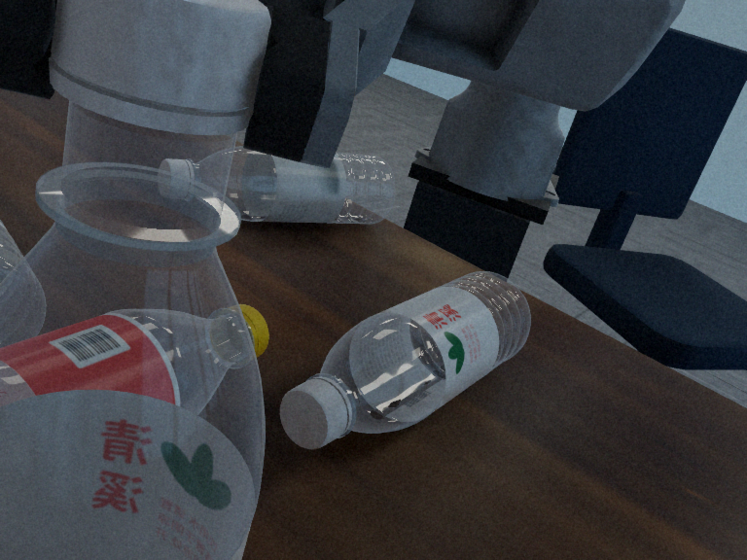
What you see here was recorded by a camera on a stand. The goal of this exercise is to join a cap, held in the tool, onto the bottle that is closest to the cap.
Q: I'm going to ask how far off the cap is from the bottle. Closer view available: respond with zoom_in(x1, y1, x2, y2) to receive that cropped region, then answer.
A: zoom_in(0, 0, 400, 400)
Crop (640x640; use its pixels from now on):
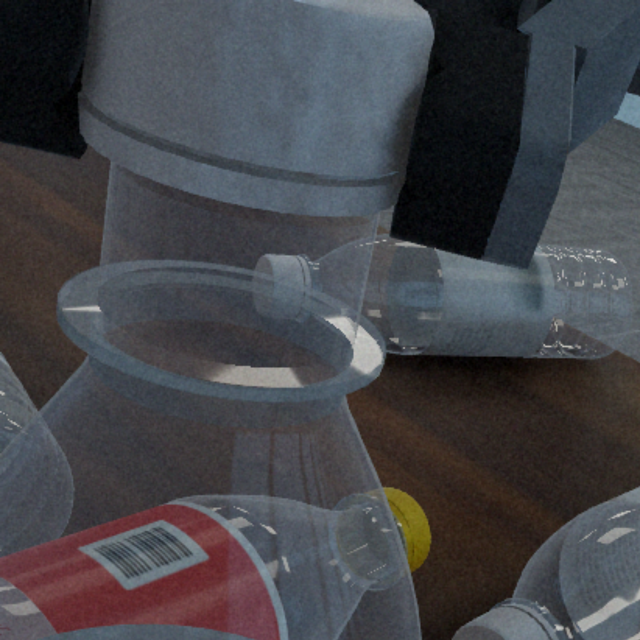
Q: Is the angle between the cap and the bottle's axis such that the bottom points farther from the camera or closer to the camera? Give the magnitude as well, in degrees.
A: 1 degree farther
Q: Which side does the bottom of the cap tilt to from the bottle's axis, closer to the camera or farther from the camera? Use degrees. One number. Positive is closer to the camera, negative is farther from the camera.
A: -1
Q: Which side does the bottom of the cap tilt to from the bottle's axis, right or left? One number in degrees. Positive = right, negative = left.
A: 0
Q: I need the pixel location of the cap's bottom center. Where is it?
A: [247, 158]
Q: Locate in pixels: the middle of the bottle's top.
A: [230, 314]
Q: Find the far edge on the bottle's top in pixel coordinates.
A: [238, 262]
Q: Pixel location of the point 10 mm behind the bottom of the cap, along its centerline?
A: [263, 58]
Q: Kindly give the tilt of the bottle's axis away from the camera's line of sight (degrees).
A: 68
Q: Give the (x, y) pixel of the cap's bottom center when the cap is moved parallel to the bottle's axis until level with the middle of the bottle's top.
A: [223, 311]
